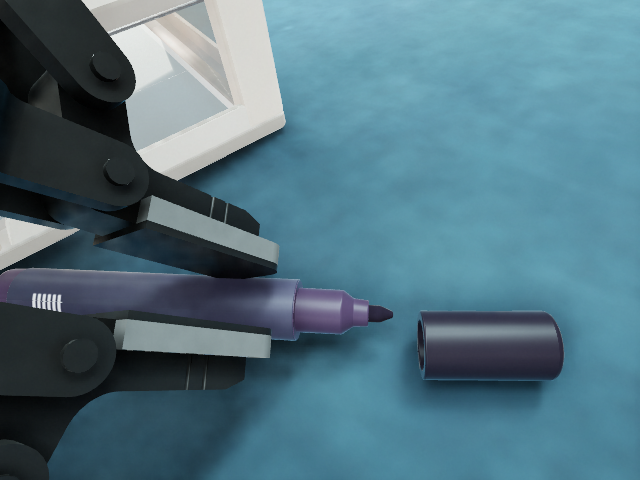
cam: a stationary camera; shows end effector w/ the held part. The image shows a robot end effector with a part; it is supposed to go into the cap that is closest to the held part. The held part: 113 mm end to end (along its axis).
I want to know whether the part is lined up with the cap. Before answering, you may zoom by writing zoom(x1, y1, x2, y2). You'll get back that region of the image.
zoom(270, 250, 450, 430)
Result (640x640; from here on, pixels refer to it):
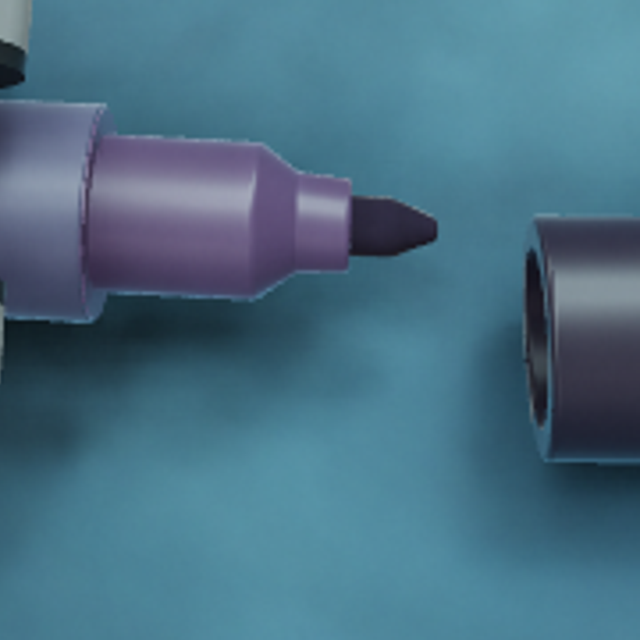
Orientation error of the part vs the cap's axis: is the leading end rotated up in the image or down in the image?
down
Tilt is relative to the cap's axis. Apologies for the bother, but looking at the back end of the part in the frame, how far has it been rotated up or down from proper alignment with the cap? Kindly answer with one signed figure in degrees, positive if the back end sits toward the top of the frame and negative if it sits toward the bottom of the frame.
+3.2°
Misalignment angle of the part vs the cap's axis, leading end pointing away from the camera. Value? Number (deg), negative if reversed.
0.0
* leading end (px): (437, 229)
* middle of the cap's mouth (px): (536, 336)
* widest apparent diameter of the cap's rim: 176 px
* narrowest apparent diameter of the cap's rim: 21 px
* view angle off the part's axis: 86.8°
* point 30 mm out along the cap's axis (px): (133, 335)
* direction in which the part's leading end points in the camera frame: [0.99, 0.03, -0.12]
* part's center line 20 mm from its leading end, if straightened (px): (172, 231)
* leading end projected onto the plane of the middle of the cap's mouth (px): (532, 229)
